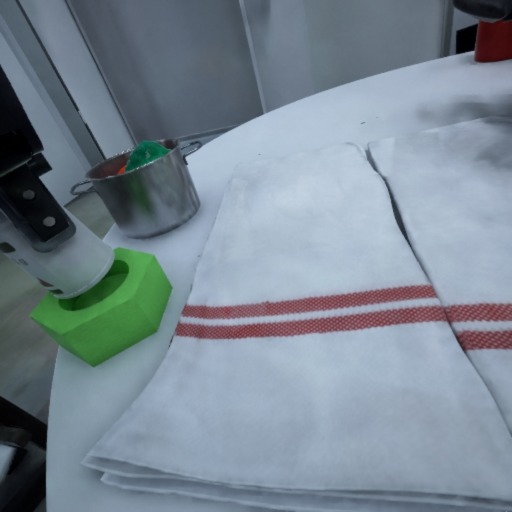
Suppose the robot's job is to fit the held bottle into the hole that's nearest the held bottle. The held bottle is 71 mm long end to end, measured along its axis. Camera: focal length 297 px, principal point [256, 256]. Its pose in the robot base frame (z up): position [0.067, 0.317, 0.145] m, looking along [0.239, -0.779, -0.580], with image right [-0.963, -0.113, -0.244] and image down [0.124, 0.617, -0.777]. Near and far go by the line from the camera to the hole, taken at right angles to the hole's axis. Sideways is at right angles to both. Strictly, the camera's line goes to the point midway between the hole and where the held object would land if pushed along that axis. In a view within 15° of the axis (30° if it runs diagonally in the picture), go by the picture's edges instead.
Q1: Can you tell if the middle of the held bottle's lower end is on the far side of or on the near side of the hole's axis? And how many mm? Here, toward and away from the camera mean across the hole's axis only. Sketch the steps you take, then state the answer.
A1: Lower end at [84, 270], hole at [94, 282]
Gap along the axis ≈ 6.5 mm
Pushed straight in, it lands at [90, 278]
Its miss has a component of 6.4 px to the far side
Scale that way ≈ 0.7 px/mm
Offset = 6.4 / 0.7 = 9.1 mm
So: Far side, 9.1 mm
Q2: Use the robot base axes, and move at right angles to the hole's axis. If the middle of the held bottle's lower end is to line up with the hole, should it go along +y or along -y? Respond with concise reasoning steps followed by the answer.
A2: Move right ≈ 0.4 mm, along [-0.65, -0.76, 0.00]
Move to the far side ≈ -9.1 mm, along [0.76, -0.65, 0.00]
y: 0.4 × -0.76 + -9.1 × -0.65 = 5.6 mm
So: +y
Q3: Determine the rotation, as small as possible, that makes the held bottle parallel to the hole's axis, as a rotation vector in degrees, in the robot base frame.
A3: [8, -3, 0]
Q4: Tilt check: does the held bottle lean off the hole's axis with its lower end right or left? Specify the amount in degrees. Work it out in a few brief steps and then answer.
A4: Lower end at [84, 270]
20 mm back along its center line: [61, 249]
If it were straight, that would be at [65, 246]
The difference has a component of 5.2 px left
At about 1.87 px/mm, that's 5.2 / 1.87 = 2.8 mm
Its top leans asin(2.8 / 20) = 8° that way, so its lower end points right
So: Right, 8 degrees
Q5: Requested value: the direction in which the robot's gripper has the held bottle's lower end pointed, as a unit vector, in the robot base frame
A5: [-0.06, -0.14, -0.99]
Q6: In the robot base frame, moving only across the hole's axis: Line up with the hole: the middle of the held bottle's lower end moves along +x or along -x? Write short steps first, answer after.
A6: Move right ≈ 0.4 mm, along [-0.65, -0.76, 0.00]
Move to the far side ≈ -9.1 mm, along [0.76, -0.65, 0.00]
x: 0.4 × -0.65 + -9.1 × 0.76 = -7.2 mm
So: -x
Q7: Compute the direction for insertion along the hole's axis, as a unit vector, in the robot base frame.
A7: [0.00, 0.00, -1.00]
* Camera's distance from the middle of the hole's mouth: 21.7 cm
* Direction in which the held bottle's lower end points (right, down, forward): [0.31, 0.68, 0.67]
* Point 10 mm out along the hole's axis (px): [85, 271]
